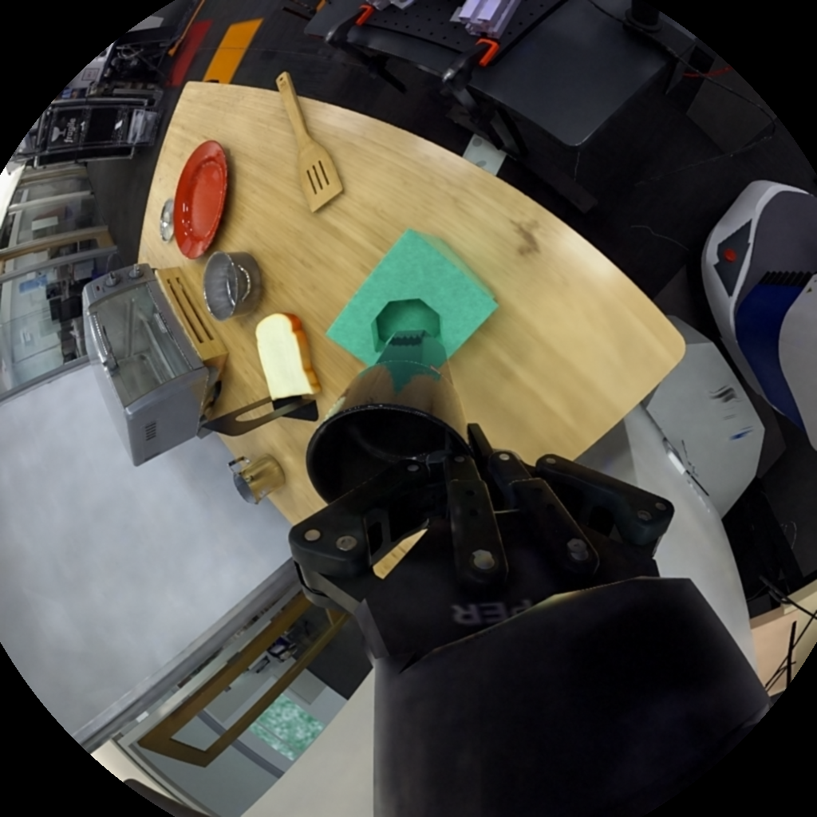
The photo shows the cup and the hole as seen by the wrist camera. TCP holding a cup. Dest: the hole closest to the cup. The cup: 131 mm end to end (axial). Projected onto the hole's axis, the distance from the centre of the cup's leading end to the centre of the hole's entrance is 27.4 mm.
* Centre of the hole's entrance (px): [407, 334]
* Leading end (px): [413, 360]
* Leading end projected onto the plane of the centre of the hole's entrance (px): [412, 348]
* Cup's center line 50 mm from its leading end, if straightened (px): [413, 390]
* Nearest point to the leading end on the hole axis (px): [407, 345]
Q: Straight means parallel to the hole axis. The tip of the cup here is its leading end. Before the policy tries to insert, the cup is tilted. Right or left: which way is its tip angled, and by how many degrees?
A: Right, 5 degrees
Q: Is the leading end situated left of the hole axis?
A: No
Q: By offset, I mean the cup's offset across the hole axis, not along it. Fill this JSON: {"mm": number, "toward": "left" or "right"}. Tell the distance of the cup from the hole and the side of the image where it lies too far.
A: {"mm": 4.1, "toward": "right"}
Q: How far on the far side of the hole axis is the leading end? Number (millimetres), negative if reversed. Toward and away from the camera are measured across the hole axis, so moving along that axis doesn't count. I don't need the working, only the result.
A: 13.2
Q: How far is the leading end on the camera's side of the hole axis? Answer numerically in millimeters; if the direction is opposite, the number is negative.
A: -13.2
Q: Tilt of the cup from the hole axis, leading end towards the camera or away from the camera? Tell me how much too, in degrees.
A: Towards, 1°
